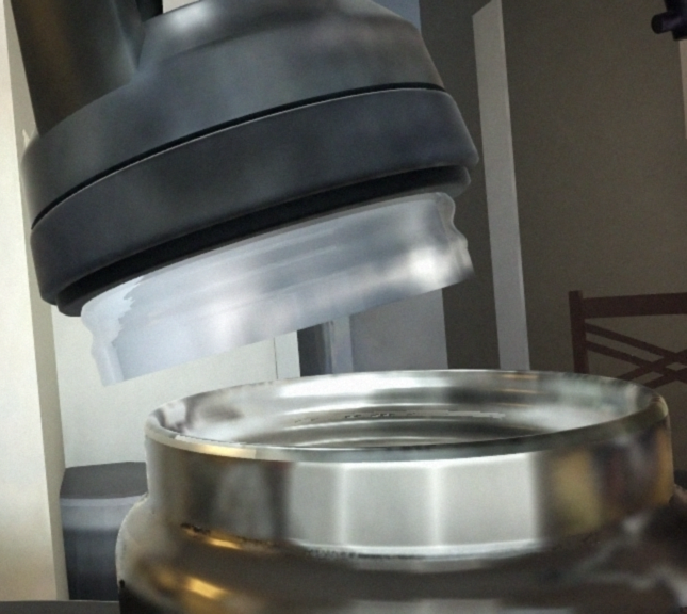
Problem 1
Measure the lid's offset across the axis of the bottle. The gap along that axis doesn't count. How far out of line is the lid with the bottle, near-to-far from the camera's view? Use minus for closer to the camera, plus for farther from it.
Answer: +19.2 mm

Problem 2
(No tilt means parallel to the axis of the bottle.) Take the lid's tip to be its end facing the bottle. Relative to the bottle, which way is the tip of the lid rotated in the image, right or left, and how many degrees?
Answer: Right, 12.6 degrees

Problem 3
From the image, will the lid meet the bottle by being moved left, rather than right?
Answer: No

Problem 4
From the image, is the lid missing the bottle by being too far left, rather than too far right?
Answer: Yes

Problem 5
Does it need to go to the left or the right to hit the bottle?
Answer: right

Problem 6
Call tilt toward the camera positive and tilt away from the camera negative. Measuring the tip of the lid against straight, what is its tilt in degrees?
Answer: +2.8°

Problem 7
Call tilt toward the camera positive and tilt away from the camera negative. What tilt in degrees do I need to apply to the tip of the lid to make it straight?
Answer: -2.8°

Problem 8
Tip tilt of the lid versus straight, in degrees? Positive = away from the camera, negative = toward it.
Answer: -2.8°
